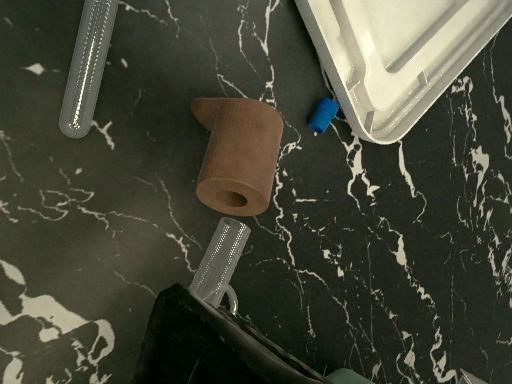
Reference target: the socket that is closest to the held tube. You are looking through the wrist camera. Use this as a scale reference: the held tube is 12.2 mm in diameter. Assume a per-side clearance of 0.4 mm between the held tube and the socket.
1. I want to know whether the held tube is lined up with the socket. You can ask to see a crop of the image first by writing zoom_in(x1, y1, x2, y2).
zoom_in(170, 160, 330, 320)
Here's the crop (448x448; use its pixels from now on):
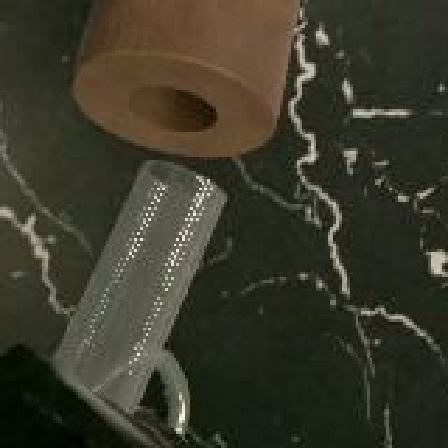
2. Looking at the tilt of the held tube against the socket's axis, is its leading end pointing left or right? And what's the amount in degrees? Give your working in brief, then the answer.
Leading end at (184, 182)
20 mm back along its center line: (123, 319)
If it were straight, that would be at (152, 324)
The difference has a component of 29.3 px left
At about 7.85 px/mm, that's 29.3 / 7.85 = 3.7 mm
Its tail end leans asin(3.7 / 20) = 11° that way, so its leading end points right
Final answer: 11° right
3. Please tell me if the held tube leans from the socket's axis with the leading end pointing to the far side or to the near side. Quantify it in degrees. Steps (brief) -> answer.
If it were straight, the held tube would be seen about 67° from end-on
It's seen about 73° from end-on
Its tail end leans 73 - 67 = 6° to the far side, so its leading end points to the near side
Final answer: 6° to the near side
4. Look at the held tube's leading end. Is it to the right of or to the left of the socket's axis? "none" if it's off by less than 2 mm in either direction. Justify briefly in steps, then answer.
Leading end at (184, 182), socket at (172, 109)
Gap along the axis ≈ 11.4 mm
Pushed straight in, it lands at (201, 108)
Its miss has a component of 27.5 px right
Scale that way ≈ 7.12 px/mm
Offset = 27.5 / 7.12 = 3.9 mm
Final answer: right
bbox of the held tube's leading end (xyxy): [143, 160, 226, 203]
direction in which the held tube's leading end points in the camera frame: [0.37, -0.85, 0.37]
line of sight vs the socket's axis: 63°
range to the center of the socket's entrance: 16.1 cm
